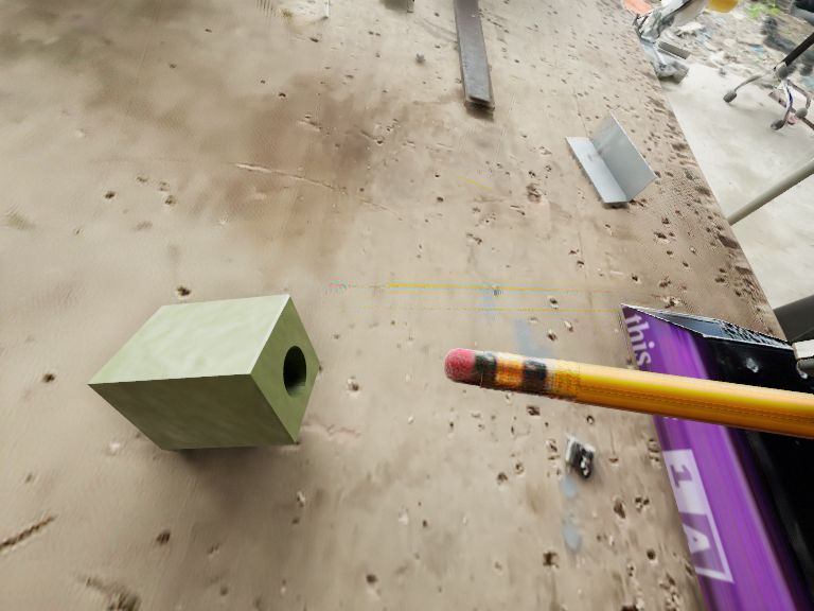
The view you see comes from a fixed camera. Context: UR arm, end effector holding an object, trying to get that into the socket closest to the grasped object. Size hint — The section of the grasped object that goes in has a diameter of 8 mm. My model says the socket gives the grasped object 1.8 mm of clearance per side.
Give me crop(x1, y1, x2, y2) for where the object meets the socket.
crop(160, 120, 590, 550)
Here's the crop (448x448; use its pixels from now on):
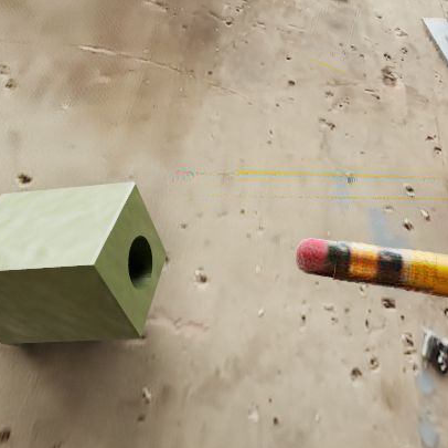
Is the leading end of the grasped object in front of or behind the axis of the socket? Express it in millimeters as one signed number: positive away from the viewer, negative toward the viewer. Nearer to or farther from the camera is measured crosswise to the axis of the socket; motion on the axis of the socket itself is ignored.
-0.4
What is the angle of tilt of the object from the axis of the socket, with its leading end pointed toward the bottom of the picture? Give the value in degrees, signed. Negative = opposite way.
-12
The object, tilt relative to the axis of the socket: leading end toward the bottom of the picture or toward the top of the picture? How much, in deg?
up, 12°
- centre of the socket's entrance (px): x=141, y=262
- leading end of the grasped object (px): x=295, y=254
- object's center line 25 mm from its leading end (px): x=424, y=272
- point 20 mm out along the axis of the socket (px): x=231, y=256
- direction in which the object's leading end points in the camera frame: [-0.98, -0.12, 0.16]
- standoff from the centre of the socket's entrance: 33.5 mm
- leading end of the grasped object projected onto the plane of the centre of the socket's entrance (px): x=140, y=263
